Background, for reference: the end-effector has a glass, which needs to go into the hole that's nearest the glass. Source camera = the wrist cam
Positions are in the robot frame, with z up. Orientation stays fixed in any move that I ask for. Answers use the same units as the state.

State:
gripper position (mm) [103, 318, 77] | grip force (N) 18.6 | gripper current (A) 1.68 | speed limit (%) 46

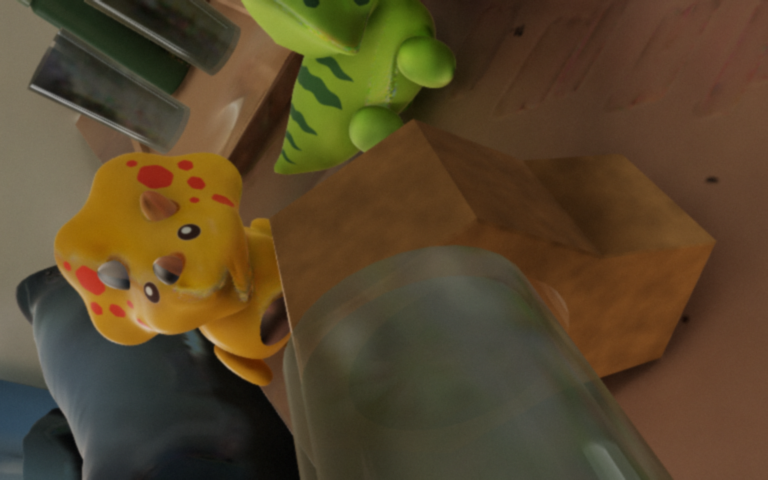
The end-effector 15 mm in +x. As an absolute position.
[118, 318, 77]
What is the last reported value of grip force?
18.6 N
